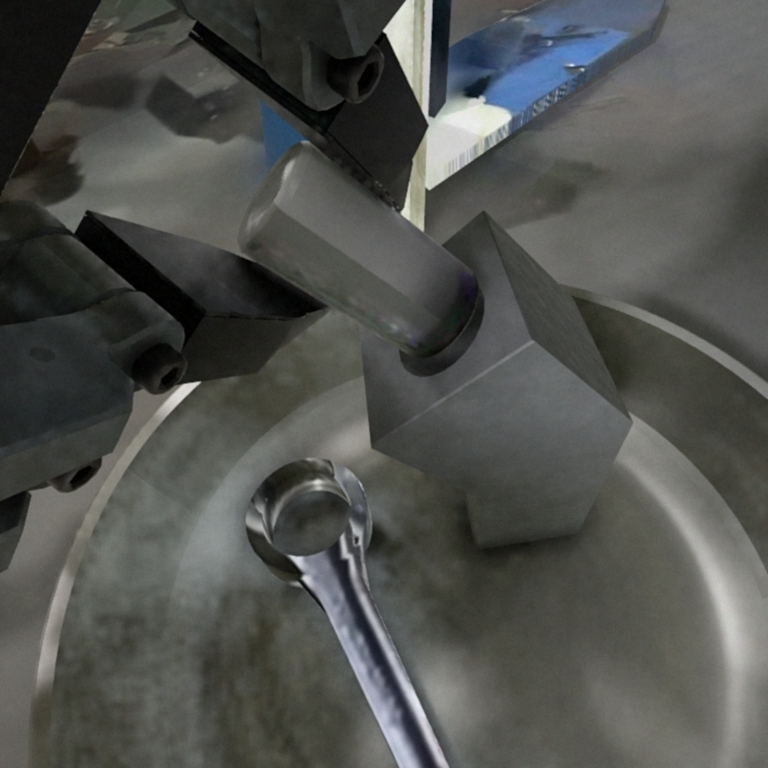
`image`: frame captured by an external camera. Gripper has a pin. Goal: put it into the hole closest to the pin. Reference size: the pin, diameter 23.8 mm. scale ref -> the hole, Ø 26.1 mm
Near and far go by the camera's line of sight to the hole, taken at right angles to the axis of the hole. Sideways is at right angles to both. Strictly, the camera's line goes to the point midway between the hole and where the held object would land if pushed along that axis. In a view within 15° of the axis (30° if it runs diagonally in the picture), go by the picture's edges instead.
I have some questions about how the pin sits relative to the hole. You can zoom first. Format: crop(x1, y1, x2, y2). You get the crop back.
crop(190, 110, 610, 530)
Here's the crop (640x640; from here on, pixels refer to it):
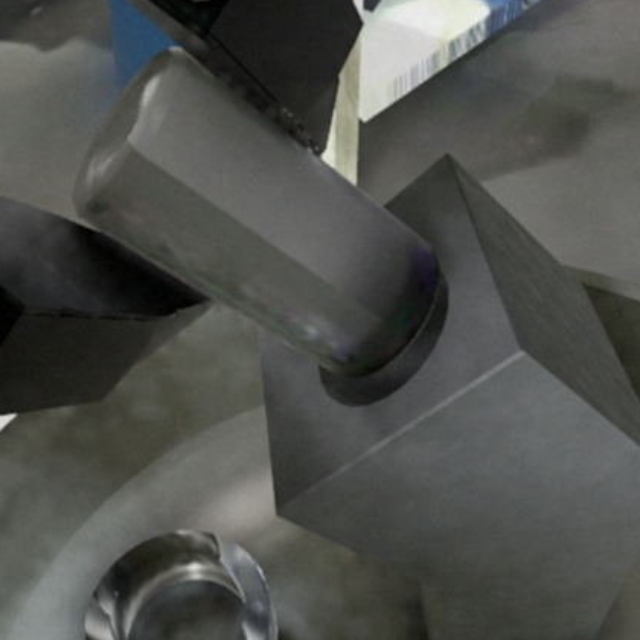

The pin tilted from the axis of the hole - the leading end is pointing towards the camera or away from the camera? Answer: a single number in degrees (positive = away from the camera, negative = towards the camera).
-4

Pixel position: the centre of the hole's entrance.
[379, 330]

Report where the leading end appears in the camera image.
[382, 311]

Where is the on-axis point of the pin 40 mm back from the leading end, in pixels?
[165, 160]

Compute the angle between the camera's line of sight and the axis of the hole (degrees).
53°

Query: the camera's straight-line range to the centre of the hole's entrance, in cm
12.9 cm

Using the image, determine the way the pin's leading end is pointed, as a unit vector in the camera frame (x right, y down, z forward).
[0.74, 0.41, 0.53]

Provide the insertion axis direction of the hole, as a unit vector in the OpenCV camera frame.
[0.70, 0.40, 0.59]

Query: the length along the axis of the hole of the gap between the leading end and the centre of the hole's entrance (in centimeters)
0.25 cm

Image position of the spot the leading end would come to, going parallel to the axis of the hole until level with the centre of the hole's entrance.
[393, 319]
